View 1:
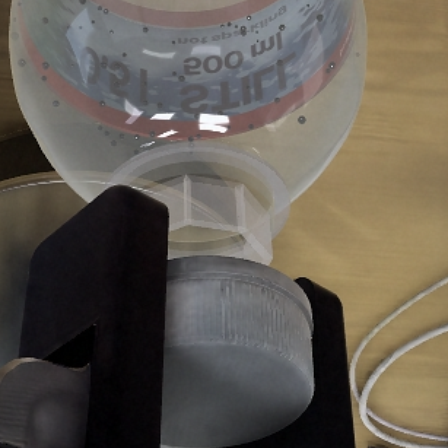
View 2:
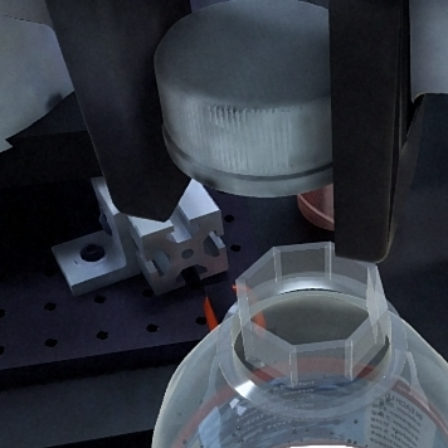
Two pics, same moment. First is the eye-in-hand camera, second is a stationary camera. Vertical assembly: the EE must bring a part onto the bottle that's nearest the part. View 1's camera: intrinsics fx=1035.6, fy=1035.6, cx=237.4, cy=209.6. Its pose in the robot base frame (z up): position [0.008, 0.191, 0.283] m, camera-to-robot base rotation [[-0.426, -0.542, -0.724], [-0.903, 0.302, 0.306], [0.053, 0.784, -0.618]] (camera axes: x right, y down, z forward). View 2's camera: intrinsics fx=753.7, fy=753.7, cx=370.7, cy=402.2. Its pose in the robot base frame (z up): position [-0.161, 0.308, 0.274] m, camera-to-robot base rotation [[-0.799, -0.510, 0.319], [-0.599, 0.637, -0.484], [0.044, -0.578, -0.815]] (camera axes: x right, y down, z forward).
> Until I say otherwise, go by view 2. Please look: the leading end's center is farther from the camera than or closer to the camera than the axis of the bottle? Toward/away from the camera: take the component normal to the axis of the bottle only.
farther
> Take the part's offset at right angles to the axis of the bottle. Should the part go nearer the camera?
Yes
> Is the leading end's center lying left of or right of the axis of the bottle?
left
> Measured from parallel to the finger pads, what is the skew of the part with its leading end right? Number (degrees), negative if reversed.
0
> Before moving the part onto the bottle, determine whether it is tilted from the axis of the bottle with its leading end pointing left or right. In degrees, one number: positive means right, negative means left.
1
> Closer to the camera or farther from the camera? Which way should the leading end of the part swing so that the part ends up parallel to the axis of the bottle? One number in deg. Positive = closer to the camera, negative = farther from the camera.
-1
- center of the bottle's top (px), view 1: [196, 265]
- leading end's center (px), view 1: [203, 319]
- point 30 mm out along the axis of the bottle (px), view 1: [203, 445]
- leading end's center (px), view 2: [270, 132]
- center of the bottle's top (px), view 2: [311, 293]
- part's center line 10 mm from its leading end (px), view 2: [264, 63]
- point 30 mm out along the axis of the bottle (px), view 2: [305, 115]
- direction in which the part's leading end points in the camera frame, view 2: [-0.03, 0.59, 0.80]
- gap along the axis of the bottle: 19 mm
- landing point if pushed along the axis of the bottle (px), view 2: [277, 234]
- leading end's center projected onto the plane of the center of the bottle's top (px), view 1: [198, 208]
